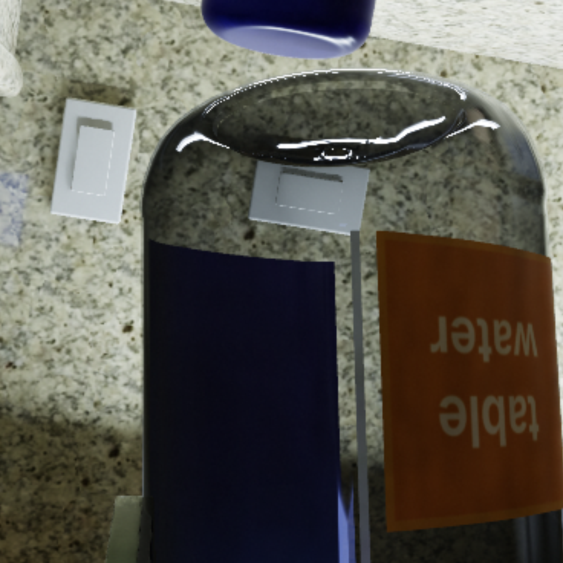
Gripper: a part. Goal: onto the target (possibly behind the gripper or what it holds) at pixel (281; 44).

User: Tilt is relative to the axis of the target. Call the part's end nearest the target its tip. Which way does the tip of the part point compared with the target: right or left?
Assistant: Left
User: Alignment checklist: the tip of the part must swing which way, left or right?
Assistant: right
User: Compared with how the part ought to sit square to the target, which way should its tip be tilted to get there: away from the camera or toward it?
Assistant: Toward it
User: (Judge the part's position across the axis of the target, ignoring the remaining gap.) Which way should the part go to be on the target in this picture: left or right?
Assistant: left
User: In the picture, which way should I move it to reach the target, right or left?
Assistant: left
